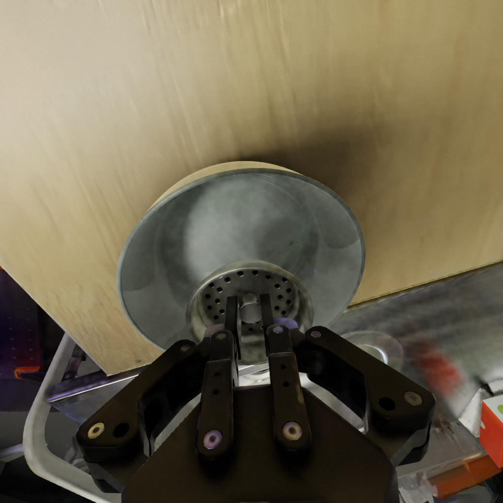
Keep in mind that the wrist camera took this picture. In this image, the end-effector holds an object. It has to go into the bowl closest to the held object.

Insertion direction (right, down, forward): [-0.18, -0.56, 0.81]
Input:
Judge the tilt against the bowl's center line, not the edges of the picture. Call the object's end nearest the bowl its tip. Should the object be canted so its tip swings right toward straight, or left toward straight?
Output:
Left
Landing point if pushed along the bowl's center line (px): (247, 292)
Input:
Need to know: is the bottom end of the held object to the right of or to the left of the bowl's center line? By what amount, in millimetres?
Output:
2.2 mm left
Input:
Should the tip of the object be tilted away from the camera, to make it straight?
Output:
No
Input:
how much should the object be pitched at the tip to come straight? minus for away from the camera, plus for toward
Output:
+8°
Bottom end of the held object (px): (248, 298)
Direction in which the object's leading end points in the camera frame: [-0.05, -0.46, 0.88]
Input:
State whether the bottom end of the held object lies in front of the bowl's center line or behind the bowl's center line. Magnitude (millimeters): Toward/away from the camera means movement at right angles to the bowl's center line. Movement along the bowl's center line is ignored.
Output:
0.9 mm behind
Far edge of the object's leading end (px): (256, 332)
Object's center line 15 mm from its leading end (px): (249, 312)
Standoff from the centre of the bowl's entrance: 6.1 mm
